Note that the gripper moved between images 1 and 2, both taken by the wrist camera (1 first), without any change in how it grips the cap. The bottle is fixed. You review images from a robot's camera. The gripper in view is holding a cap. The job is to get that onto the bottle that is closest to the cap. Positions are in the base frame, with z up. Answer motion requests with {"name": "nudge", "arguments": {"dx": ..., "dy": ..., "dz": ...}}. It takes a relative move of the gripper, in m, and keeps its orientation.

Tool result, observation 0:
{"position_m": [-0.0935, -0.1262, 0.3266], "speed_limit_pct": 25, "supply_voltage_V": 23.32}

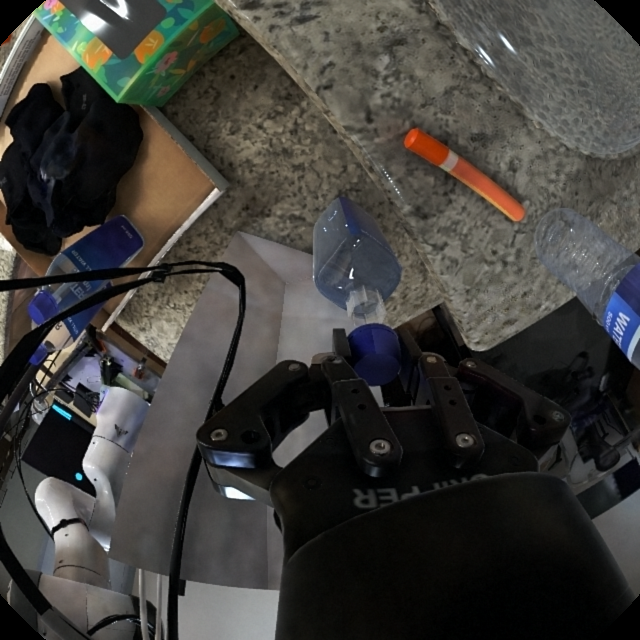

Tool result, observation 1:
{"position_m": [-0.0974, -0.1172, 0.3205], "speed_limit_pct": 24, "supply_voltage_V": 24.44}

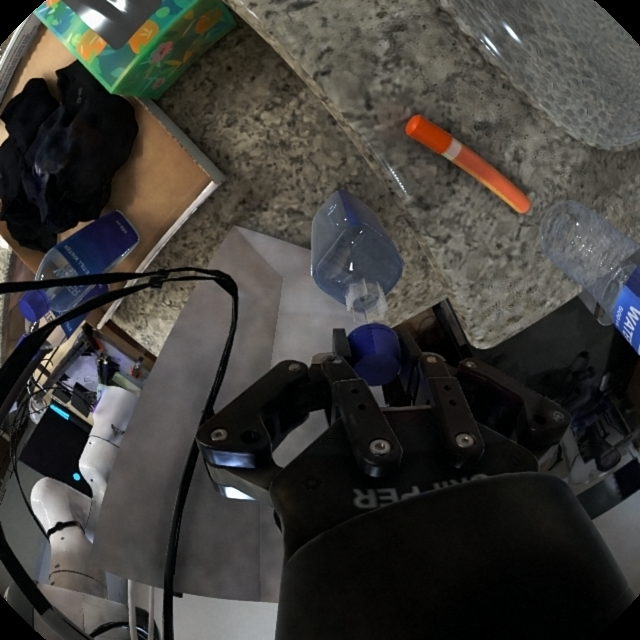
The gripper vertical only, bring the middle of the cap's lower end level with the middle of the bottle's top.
{"name": "nudge", "arguments": {"dx": 0.0000, "dy": 0.0000, "dz": -0.0265}}
